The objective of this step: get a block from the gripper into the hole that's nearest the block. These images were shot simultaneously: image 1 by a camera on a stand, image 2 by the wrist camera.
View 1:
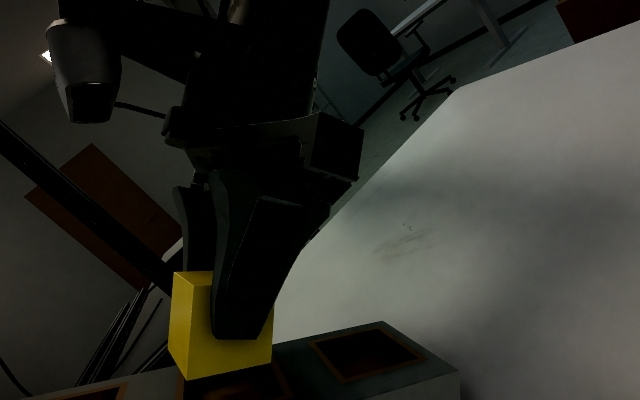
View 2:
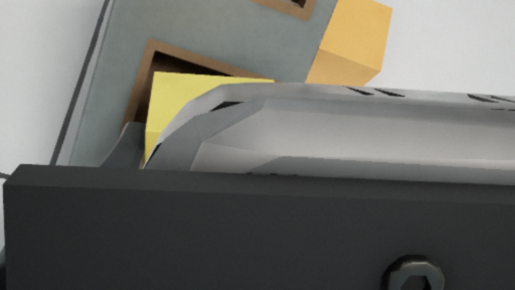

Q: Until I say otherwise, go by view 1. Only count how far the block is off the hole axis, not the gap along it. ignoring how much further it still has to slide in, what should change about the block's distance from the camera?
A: make it closer

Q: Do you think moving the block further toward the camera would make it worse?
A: No

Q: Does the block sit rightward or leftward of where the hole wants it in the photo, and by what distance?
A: Leftward, 5.5 mm

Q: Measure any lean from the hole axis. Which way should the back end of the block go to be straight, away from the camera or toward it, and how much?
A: Toward the camera, 3 degrees.

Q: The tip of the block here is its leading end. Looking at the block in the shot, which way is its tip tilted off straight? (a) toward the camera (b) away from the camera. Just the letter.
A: a

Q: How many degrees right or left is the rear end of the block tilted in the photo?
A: 8° right.

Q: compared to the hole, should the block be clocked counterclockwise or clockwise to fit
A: clockwise
